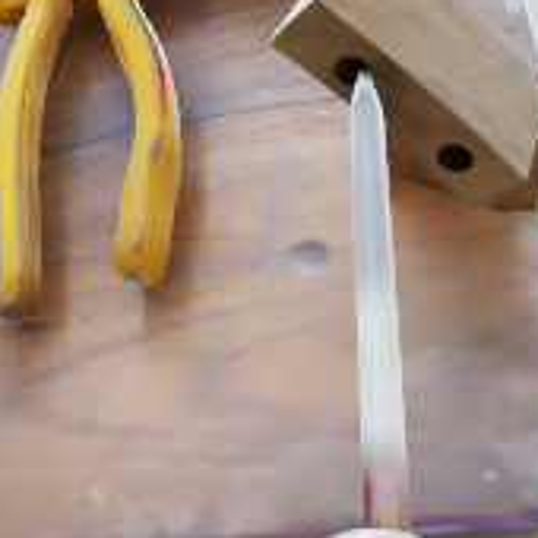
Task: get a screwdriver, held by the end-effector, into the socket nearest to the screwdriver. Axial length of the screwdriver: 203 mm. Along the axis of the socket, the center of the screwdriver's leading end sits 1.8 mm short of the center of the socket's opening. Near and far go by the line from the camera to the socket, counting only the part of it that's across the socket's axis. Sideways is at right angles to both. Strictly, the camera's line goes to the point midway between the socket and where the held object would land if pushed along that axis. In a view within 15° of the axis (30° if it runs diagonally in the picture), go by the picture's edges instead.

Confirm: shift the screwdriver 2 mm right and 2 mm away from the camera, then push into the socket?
No. That move goes the wrong way. Tilt the screwdriver's rear end 16° left, pivoting on its leading end. Move the screwdriver 2 mm left and 2 mm away from the camera. Then push it straight in.
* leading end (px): (363, 74)
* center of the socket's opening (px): (352, 71)
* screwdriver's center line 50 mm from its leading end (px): (368, 271)
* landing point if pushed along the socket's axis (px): (366, 70)
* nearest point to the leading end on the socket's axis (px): (349, 75)
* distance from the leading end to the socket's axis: 3 mm
